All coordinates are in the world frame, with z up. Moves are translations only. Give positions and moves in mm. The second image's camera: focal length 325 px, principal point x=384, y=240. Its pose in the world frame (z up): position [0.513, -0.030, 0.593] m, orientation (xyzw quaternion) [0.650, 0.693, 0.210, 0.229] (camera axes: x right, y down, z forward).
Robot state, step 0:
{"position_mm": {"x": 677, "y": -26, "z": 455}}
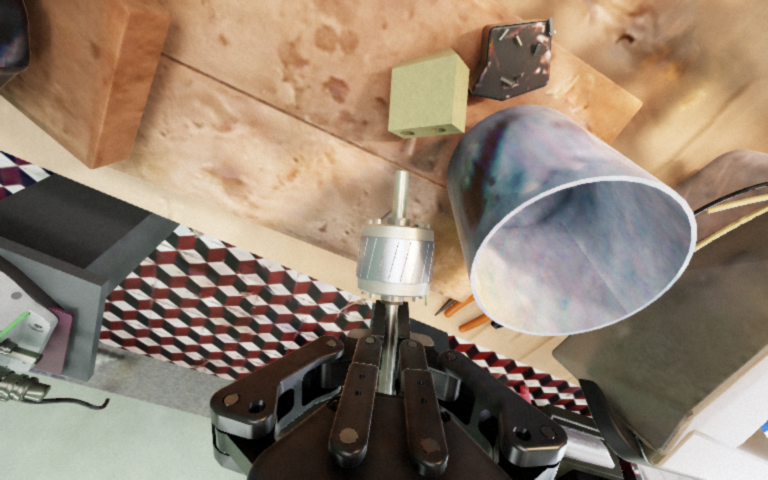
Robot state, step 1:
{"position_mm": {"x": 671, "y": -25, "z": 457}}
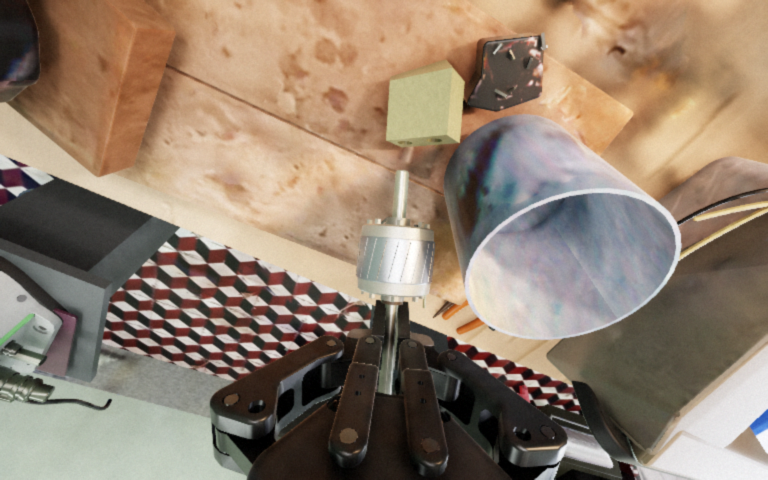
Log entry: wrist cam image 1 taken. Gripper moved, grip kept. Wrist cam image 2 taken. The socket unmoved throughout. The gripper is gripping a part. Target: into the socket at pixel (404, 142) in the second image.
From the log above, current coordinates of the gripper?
{"x": 671, "y": -25, "z": 457}
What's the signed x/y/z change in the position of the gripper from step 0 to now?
{"x": -6, "y": 1, "z": 2}
